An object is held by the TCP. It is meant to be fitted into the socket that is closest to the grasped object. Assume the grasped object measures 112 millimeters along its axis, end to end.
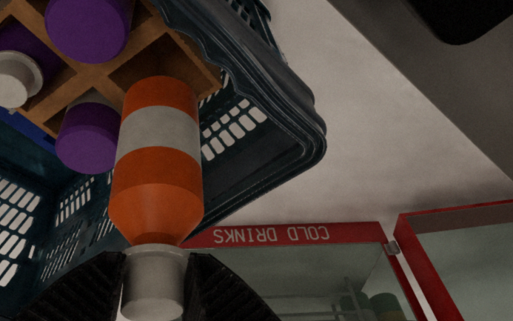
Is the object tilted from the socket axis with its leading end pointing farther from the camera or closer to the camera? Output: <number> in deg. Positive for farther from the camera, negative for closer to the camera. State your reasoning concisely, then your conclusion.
If it were straight, the object would be seen about 35° from end-on
It's seen about 40° from end-on
Its tail end leans 40 - 35 = 5° farther from the camera, so its leading end points closer to the camera
Answer: -5
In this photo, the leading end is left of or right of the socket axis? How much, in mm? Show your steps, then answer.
Leading end at (161, 102), socket at (161, 81)
Gap along the axis ≈ 27.4 mm
Pushed straight in, it lands at (162, 76)
Its miss has a component of 0.5 px right
Scale that way ≈ 1.66 px/mm
Offset = 0.5 / 1.66 = 0.3 mm
Answer: 0.3 mm right
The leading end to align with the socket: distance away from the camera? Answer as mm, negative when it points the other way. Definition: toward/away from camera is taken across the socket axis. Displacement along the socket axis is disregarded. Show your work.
Leading end at (161, 102), socket at (161, 81)
Gap along the axis ≈ 27.4 mm
Pushed straight in, it lands at (162, 76)
Its miss has a component of 4.8 px closer to the camera
Scale that way ≈ 1.41 px/mm
Offset = 4.8 / 1.41 = 3.4 mm
Answer: 3.4
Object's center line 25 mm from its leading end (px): (159, 134)
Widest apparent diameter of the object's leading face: 69 px
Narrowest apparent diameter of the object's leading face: 53 px
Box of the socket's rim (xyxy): [106, 31, 214, 123]
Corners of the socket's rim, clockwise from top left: (106, 75), (166, 31), (214, 86), (157, 123)
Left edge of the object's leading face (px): (126, 100)
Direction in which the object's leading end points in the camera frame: [-0.05, -0.70, 0.71]
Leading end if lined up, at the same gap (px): (160, 107)
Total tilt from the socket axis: 5°
